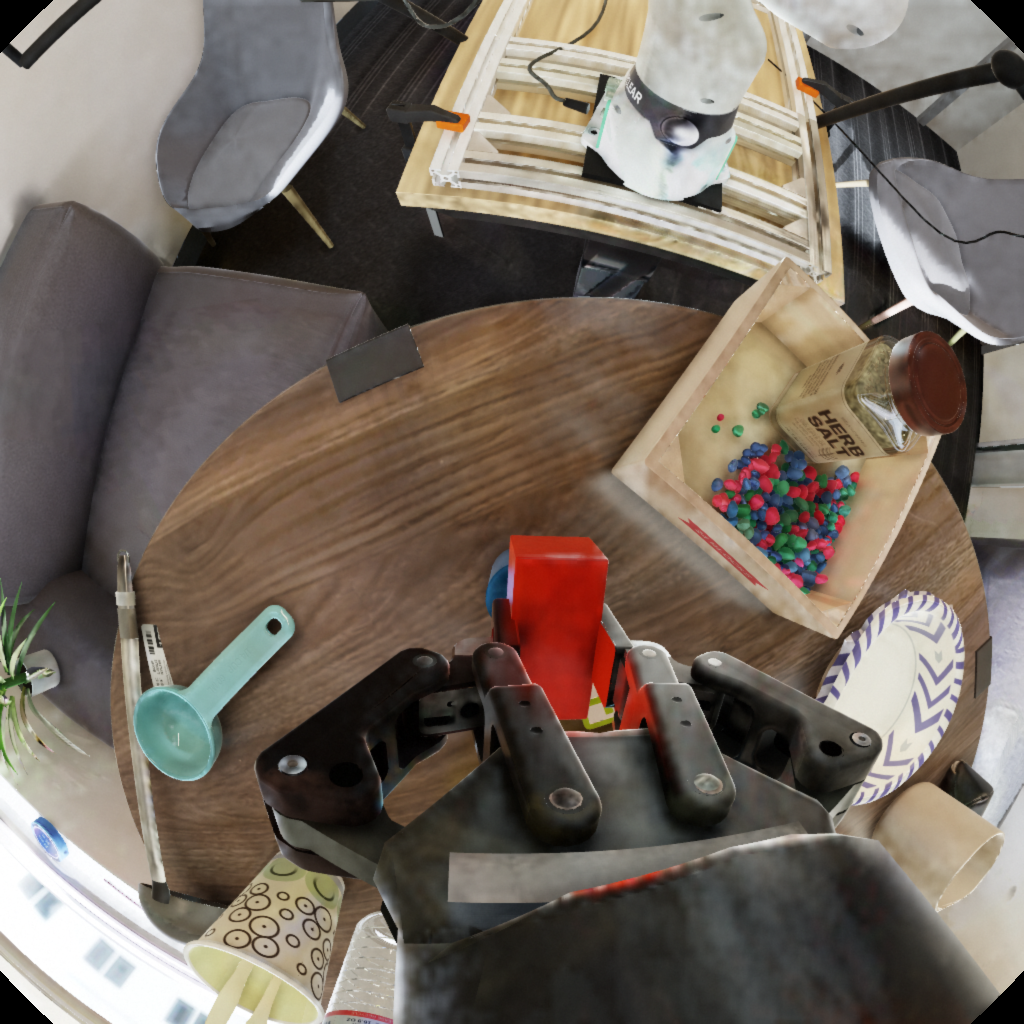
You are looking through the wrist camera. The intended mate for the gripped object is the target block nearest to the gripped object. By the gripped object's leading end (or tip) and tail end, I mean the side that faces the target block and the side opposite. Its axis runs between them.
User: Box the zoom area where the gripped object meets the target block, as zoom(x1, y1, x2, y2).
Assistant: zoom(420, 500, 630, 710)
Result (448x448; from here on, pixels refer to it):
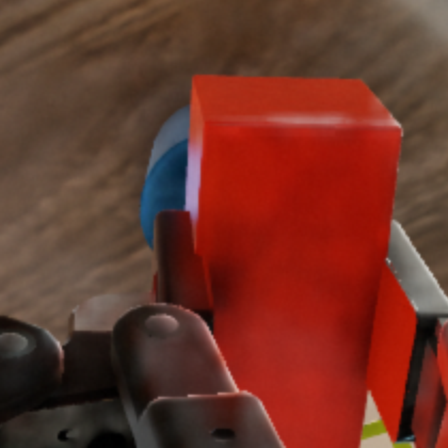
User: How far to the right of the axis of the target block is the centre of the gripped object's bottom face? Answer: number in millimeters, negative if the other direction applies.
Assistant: 8
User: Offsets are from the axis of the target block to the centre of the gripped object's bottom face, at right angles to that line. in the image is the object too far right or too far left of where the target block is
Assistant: too far right
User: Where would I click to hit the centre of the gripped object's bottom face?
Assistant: [265, 237]
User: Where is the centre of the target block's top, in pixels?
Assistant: [218, 210]
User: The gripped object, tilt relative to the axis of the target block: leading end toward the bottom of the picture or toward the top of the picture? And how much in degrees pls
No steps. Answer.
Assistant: 9° up
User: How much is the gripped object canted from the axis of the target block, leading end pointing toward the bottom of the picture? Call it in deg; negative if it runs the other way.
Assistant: -9
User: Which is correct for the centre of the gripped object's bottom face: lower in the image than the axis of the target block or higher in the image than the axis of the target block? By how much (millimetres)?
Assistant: 4 mm lower
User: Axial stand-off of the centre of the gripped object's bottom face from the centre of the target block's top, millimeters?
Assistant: Can't tell exactly when looking along the axis: probably 0 to 11 mm. A look from the side would settle it.
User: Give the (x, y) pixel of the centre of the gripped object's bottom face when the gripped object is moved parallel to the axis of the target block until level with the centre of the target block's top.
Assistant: [262, 229]
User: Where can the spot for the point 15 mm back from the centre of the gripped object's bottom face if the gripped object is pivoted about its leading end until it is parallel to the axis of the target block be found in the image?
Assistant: [271, 259]
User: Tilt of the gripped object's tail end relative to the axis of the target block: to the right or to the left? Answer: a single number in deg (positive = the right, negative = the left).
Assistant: 4
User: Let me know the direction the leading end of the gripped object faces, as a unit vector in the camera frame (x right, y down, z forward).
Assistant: [-0.07, -0.20, 0.98]
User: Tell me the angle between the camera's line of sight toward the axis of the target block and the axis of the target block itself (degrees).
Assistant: 12
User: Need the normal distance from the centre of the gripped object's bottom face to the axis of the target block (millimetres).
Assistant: 9
